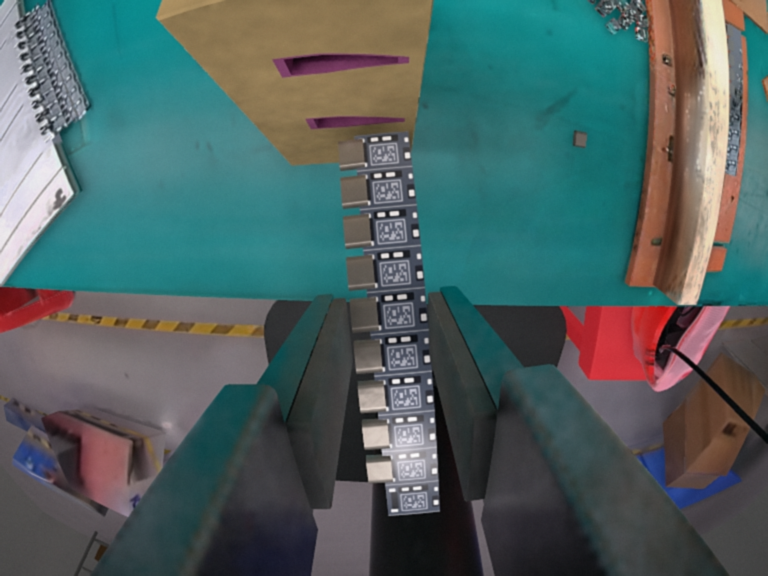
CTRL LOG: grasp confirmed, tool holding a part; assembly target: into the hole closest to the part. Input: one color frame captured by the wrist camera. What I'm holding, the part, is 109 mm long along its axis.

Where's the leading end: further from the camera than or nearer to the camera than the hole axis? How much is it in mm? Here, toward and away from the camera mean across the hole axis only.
1 mm nearer

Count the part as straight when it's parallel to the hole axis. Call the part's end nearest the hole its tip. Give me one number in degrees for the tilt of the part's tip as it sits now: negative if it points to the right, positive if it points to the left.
+5°

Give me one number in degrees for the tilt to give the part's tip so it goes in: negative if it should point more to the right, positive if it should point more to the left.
-5°

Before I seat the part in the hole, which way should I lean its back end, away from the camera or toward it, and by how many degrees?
Away from the camera, by 3 degrees.

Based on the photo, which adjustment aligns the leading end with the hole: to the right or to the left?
left

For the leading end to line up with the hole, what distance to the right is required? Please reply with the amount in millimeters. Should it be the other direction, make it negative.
-5
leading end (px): (373, 134)
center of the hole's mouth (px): (355, 121)
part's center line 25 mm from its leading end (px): (382, 220)
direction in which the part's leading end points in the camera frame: [-0.10, -0.99, 0.03]
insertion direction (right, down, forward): [-0.01, -1.00, -0.03]
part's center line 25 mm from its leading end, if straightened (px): (373, 221)
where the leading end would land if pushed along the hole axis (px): (373, 120)
